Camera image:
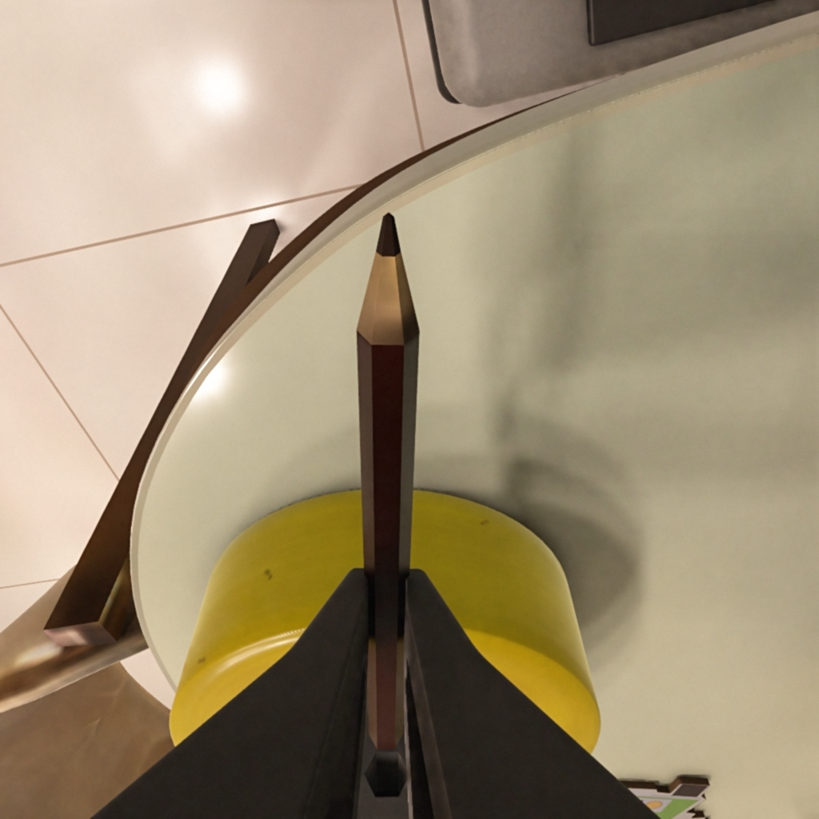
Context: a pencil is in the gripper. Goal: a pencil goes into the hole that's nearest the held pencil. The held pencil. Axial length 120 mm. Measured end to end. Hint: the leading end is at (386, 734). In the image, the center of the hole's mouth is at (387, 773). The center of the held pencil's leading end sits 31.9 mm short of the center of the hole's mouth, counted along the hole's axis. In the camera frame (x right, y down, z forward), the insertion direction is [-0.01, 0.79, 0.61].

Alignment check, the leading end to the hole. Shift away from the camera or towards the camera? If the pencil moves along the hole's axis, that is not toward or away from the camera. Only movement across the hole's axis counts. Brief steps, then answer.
Leading end at (386, 734), hole at (387, 773)
Gap along the axis ≈ 31.9 mm
Pushed straight in, it lands at (387, 794)
Its miss has a component of 20.8 px towards the camera
Scale that way ≈ 4.19 px/mm
Offset = 20.8 / 4.19 = 5.0 mm
So: away
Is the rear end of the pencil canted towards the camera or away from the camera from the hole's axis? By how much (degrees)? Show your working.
If it were straight, the pencil would be seen about 25° from end-on
It's seen about 24° from end-on
Its rear end leans 25 - 24 = 1° towards the camera, so its leading end points away from the camera
So: towards, 1 degree
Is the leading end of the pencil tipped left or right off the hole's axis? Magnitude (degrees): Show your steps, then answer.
Leading end at (386, 734)
50 mm back along its center line: (386, 601)
If it were straight, that would be at (383, 597)
The difference has a component of 3.5 px right
At about 5.73 px/mm, that's 3.5 / 5.73 = 0.6 mm
Its rear end leans asin(0.6 / 50) = 1° that way, so its leading end points left
So: left, 1 degree
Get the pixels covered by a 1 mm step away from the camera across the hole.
4.1
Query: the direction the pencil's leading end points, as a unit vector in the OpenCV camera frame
[-0.03, 0.78, 0.62]
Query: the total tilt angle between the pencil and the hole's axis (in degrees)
1 degree
